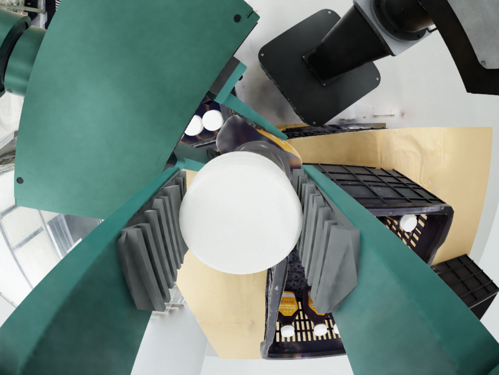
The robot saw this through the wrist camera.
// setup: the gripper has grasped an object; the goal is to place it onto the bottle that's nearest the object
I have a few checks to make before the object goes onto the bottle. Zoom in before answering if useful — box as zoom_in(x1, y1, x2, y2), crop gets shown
zoom_in(170, 110, 330, 270)
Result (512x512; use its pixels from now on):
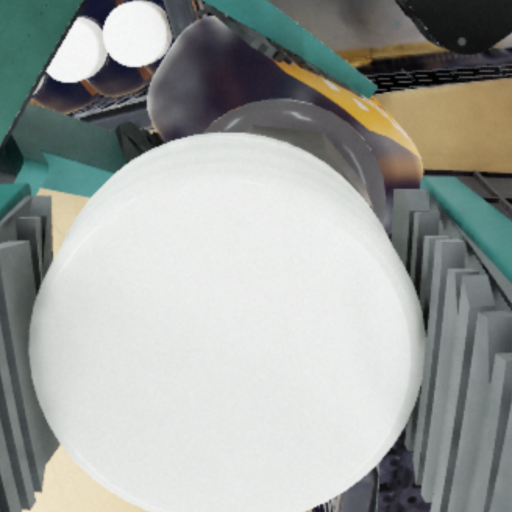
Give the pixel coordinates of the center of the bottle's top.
(278, 236)
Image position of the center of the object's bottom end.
(227, 294)
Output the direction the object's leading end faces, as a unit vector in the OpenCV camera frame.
[-0.04, -0.32, 0.95]
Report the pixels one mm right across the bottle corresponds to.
6.3
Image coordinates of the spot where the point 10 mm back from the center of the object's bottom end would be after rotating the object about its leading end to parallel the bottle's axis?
(216, 334)
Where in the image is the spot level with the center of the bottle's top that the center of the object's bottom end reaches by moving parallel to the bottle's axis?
(250, 206)
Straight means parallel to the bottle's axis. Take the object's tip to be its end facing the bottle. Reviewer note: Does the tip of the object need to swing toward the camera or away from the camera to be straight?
The tip needs to swing 2.0° toward the camera.
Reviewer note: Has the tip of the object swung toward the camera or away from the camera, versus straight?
The tip has swung 2.0° away from the camera.
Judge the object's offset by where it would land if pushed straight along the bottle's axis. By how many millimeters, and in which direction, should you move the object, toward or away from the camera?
4.0 mm away from the camera
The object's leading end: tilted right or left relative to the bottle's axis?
left
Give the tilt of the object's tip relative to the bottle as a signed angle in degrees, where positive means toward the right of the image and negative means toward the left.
-6.0°
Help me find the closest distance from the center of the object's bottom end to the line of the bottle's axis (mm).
6.5
